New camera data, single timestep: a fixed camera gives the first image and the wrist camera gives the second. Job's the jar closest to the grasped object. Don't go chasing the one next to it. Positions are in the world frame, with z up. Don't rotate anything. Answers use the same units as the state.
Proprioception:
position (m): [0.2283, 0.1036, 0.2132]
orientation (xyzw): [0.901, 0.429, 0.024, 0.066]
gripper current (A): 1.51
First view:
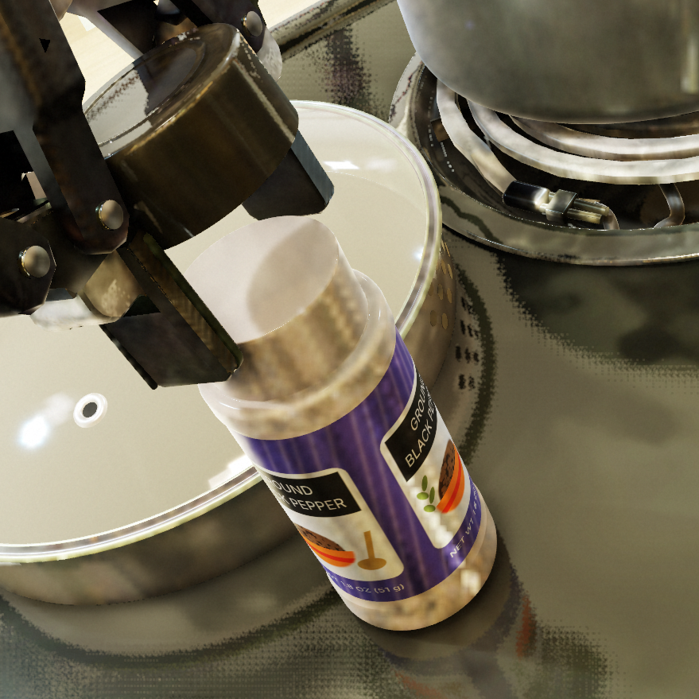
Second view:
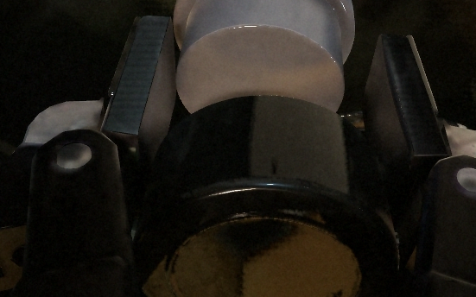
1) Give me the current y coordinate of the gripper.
0.1036
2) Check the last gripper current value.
1.51 A
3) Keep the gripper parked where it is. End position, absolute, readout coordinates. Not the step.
[0.2283, 0.1036, 0.2132]
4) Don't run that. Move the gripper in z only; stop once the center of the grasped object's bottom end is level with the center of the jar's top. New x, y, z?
[0.2283, 0.1036, 0.1880]
